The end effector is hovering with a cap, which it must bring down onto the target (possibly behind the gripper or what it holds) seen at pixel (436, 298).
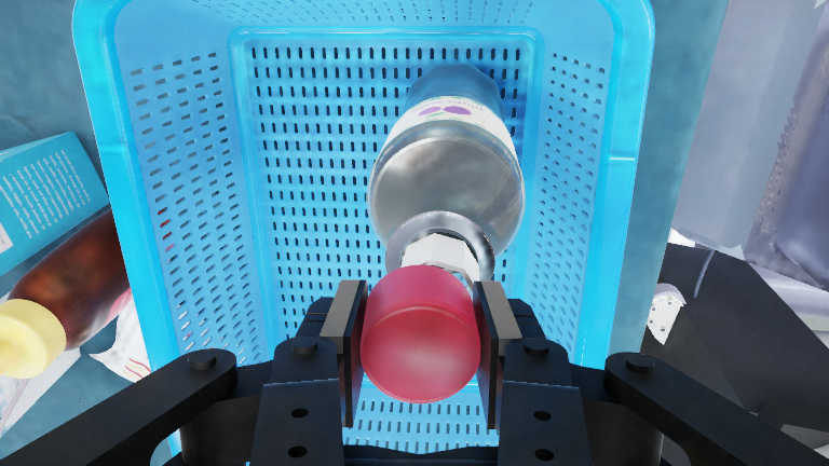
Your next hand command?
Swing the cap's back end 5 deg left and 3 deg away from the camera, pivoting on its leading end. Move the cap 4.1 mm right and 2.7 mm towards the camera. Then push it straight on.

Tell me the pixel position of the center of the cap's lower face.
[419, 313]

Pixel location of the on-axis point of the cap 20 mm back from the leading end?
[420, 354]

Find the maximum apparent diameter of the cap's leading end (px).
108 px

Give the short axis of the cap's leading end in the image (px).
95 px

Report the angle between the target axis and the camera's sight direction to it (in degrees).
31 deg

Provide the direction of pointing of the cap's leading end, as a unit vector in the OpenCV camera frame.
[-0.01, -0.37, 0.93]

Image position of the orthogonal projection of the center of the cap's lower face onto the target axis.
[435, 307]

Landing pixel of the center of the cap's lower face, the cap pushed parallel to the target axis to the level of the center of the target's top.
[420, 305]

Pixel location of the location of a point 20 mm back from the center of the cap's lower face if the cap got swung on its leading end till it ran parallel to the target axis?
[413, 358]
